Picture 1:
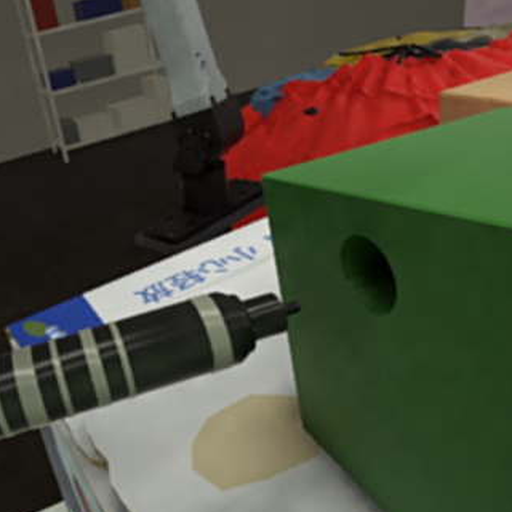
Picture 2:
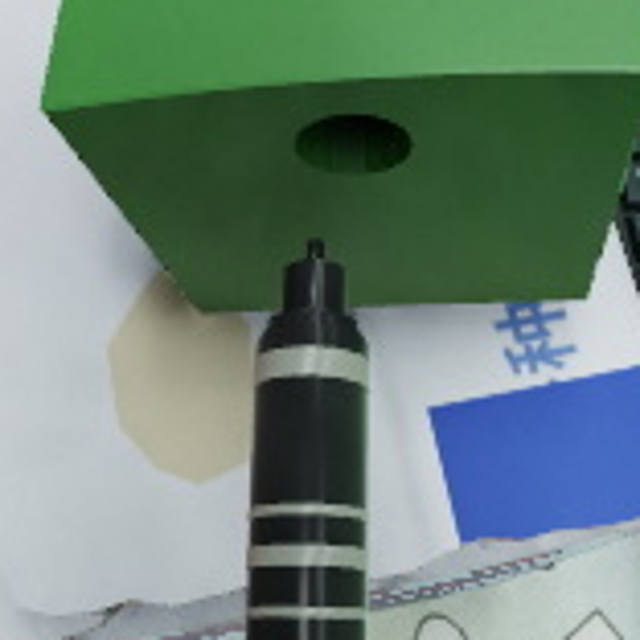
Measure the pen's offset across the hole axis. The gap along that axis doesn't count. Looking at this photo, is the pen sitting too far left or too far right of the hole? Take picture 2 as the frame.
It's sitting too far left.
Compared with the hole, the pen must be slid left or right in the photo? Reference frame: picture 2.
Right
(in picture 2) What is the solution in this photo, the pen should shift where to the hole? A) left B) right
B
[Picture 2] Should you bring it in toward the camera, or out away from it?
In toward the camera
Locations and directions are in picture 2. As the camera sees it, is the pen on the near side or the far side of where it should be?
the far side
